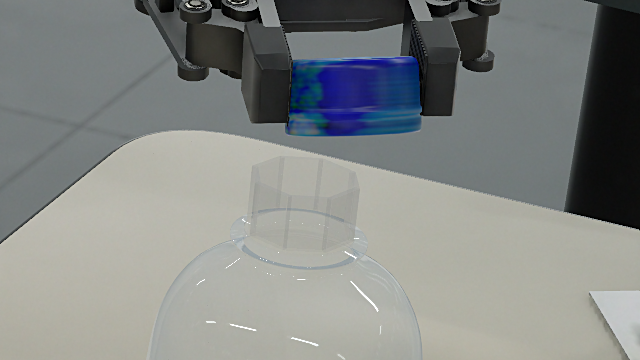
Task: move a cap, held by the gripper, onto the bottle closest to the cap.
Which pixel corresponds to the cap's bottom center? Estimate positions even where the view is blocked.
(353, 132)
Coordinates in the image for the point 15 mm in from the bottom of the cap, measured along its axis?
(351, 67)
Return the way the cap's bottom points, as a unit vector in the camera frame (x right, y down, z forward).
[0.03, 1.00, 0.07]
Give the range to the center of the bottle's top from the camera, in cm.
52.9 cm
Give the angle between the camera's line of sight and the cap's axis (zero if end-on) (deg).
87.1°
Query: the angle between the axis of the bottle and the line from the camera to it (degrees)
67.3°
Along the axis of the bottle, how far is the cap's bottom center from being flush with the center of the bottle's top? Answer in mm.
12 mm
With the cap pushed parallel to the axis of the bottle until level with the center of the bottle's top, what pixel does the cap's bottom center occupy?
(347, 181)
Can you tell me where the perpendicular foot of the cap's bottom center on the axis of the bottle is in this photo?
(310, 128)
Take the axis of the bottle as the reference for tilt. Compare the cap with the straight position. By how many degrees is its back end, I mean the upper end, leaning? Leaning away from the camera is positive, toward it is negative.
+18.6°
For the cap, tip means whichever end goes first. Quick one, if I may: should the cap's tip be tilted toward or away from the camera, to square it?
Away
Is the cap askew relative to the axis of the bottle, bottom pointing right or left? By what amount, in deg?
right, 8.2°
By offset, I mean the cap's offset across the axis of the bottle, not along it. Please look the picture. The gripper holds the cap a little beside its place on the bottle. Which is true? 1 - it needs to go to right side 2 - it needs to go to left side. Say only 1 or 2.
2
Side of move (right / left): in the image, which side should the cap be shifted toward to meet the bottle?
Left
